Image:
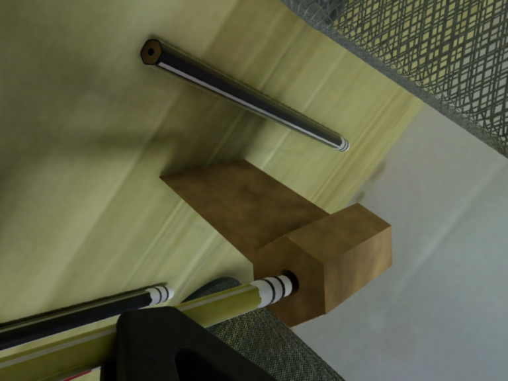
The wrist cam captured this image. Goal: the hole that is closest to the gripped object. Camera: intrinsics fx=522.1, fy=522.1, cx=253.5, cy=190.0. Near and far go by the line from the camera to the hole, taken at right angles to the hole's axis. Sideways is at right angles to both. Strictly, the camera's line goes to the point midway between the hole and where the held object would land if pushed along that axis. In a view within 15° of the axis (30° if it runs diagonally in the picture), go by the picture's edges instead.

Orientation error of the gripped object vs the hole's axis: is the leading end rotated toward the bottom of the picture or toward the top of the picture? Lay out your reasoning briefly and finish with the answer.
Leading end at (284, 285)
50 mm back along its center line: (166, 324)
If it were straight, that would be at (170, 351)
The difference has a component of 24.9 px toward the top of the picture
At about 4.21 px/mm, that's 24.9 / 4.21 = 5.9 mm
Its back end leans asin(5.9 / 50) = 7° that way, so its leading end points toward the bottom of the picture
Final answer: Down
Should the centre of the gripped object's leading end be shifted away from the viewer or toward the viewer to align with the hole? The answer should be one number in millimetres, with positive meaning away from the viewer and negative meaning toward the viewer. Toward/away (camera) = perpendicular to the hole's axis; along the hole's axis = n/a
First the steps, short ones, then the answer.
Leading end at (284, 285), hole at (287, 282)
Gap along the axis ≈ 0.7 mm
Pushed straight in, it lands at (285, 284)
Its miss has a component of 2.6 px away from the viewer
Scale that way ≈ 2.45 px/mm
Offset = 2.6 / 2.45 = 1.1 mm
Final answer: -1.1
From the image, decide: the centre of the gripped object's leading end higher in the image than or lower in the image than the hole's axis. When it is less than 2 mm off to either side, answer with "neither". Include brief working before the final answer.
Leading end at (284, 285), hole at (287, 282)
Gap along the axis ≈ 0.7 mm
Pushed straight in, it lands at (285, 284)
Its miss has a component of 1.0 px toward the bottom of the picture
Scale that way ≈ 3.21 px/mm
Offset = 1.0 / 3.21 = 0.3 mm
Final answer: neither
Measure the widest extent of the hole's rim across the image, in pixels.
28 px
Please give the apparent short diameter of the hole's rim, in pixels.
21 px
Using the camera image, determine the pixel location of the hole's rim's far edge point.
(278, 287)
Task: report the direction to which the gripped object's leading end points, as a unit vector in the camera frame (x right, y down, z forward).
[0.61, -0.05, 0.79]
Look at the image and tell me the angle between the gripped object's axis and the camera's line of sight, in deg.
37°
